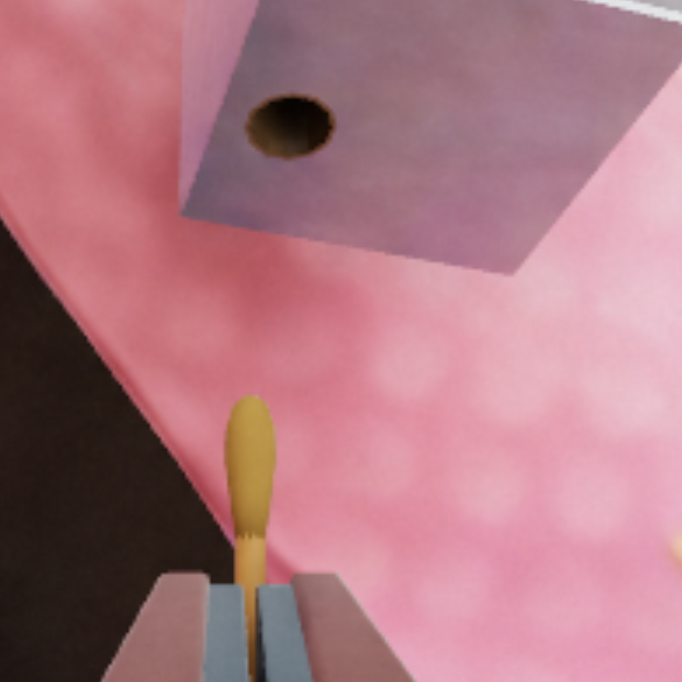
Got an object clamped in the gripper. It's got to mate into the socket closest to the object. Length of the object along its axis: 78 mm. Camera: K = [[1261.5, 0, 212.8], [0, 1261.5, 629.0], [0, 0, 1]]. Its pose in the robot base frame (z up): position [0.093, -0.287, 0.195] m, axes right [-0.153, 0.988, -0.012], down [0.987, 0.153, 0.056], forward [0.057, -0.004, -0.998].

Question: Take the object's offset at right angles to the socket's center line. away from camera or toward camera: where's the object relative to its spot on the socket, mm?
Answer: toward camera, 3 mm
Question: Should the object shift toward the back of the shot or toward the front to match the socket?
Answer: Toward the back
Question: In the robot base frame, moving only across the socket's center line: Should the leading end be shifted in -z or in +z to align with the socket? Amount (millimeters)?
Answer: 3 mm -z
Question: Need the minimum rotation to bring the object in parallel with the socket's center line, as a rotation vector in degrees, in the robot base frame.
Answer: [2, -14, 0]
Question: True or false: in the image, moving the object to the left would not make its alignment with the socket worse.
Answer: False
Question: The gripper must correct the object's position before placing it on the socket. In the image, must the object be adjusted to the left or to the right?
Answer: To the right
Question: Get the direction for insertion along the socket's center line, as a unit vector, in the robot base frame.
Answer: [-0.91, -0.14, -0.40]
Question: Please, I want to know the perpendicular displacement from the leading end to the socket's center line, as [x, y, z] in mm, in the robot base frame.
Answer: [0.5, 4.3, -2.5]
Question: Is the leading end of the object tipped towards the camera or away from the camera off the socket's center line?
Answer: Towards
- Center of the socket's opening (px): (290, 127)
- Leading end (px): (250, 396)
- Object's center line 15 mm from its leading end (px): (250, 556)
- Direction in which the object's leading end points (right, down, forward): [0.00, -0.99, 0.11]
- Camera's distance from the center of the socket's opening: 14.2 cm
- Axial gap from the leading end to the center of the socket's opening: 34 mm
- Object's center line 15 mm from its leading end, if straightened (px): (250, 544)
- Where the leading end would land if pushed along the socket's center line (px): (250, 107)
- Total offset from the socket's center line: 5 mm
